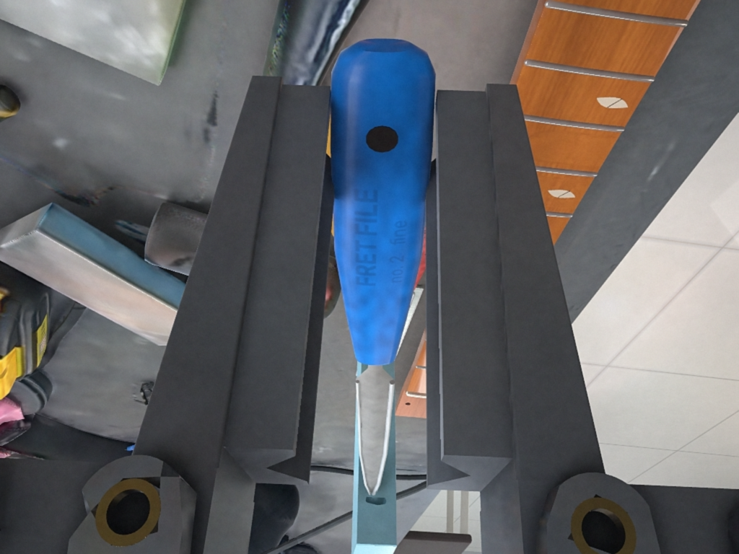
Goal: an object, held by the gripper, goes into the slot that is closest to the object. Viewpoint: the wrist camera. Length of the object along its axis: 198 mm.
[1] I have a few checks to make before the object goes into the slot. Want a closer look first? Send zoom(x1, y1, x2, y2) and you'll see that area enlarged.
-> zoom(320, 450, 420, 550)
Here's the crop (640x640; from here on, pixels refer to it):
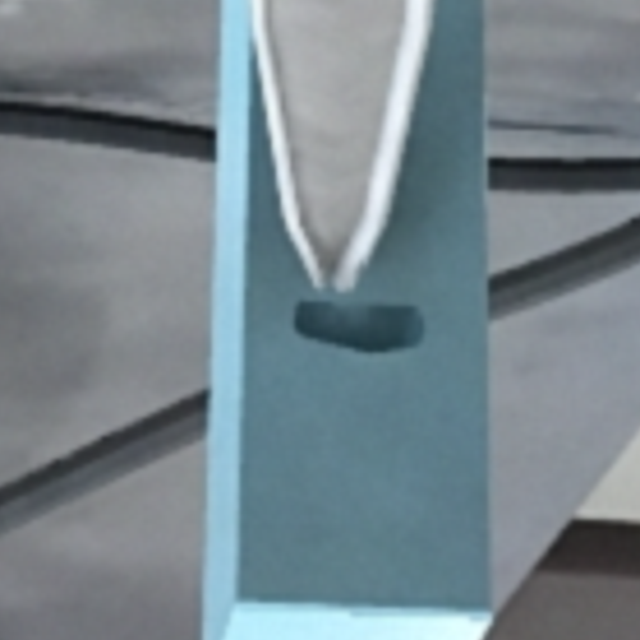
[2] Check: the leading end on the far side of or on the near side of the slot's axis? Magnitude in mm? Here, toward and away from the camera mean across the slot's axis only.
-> 2 mm to the far side
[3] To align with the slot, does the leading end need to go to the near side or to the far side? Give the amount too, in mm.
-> 2 mm to the near side
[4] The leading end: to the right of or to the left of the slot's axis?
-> Left
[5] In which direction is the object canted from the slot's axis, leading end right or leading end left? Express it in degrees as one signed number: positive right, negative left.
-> +5
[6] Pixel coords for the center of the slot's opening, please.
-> x=359, y=328
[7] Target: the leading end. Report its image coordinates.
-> x=334, y=280
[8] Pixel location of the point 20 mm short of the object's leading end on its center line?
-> x=337, y=172
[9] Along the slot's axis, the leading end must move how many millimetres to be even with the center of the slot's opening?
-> 1 mm
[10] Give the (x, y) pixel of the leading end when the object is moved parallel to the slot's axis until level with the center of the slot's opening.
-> x=333, y=284
